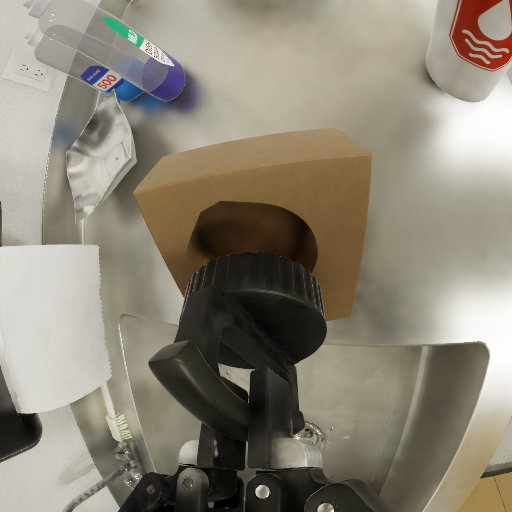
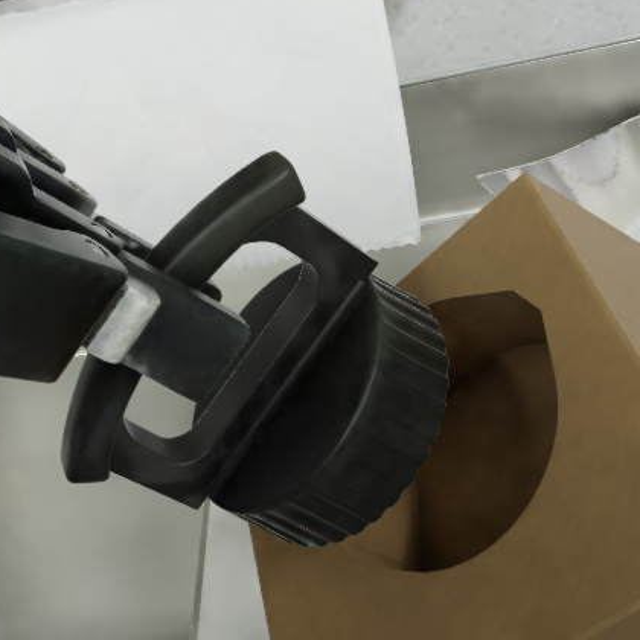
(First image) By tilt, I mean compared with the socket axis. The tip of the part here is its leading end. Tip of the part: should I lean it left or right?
Left.
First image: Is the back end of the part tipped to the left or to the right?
left
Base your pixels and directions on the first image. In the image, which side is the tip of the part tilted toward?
Right
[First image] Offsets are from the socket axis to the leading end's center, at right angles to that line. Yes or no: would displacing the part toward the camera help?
Yes
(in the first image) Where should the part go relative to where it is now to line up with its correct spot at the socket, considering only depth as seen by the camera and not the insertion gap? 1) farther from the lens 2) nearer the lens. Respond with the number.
2
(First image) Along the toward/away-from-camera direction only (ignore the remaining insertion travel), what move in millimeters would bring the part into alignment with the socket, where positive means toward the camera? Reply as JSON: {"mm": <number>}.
{"mm": 9.4}
